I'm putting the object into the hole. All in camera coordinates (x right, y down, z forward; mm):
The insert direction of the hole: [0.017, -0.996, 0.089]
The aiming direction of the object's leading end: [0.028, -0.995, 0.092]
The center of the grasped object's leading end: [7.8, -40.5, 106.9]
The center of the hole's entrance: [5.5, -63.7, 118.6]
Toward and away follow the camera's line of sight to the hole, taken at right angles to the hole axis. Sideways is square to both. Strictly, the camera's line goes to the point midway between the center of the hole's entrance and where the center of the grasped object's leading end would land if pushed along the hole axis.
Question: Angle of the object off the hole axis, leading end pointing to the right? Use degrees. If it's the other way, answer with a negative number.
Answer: 1

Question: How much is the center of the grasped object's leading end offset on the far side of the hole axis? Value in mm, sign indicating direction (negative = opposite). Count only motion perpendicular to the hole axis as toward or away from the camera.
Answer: -10

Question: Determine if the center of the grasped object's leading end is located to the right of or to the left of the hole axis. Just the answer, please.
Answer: Right
